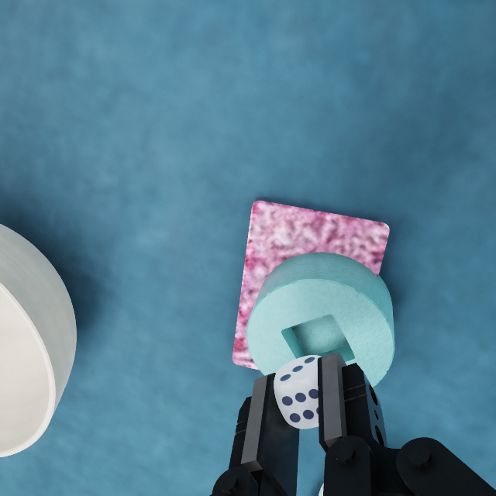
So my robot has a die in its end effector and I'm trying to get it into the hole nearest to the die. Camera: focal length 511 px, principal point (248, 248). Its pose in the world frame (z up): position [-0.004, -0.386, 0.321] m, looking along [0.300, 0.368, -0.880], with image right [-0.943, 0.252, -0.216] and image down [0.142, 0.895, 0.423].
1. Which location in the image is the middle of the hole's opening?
(318, 344)

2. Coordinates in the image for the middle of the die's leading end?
(310, 377)

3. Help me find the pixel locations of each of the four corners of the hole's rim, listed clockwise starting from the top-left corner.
(279, 330), (332, 312), (356, 358), (305, 373)

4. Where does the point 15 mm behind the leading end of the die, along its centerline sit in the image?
(306, 401)

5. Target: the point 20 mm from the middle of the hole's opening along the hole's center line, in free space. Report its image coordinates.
(312, 377)

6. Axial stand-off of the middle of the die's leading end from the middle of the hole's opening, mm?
20.2 mm

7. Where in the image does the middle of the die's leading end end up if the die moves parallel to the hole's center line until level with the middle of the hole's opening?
(315, 343)

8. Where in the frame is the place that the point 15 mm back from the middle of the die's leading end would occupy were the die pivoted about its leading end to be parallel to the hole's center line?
(305, 406)

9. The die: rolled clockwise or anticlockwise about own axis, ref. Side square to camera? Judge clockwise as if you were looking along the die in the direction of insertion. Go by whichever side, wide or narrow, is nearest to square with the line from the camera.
anticlockwise

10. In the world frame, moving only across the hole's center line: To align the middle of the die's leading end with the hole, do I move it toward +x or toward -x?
-x

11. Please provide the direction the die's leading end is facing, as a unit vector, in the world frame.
[0.05, 0.15, -0.99]

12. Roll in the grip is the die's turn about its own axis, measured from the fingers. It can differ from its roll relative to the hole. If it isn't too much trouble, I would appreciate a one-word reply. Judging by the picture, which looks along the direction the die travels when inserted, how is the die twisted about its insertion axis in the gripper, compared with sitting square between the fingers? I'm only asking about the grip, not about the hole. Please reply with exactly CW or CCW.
CW

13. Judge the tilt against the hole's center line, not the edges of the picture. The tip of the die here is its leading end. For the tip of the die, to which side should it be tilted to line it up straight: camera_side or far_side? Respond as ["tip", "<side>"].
["tip", "camera_side"]

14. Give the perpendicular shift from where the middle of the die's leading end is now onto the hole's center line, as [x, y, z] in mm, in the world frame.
[-0.8, 0.4, 0.0]

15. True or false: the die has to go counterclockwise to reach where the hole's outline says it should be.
True.

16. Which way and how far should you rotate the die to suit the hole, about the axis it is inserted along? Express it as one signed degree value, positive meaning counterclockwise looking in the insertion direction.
+3°

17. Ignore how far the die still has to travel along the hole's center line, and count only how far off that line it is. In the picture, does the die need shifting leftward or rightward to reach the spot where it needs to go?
It needs shifting rightward.

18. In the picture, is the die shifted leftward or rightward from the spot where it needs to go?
It's shifted leftward.
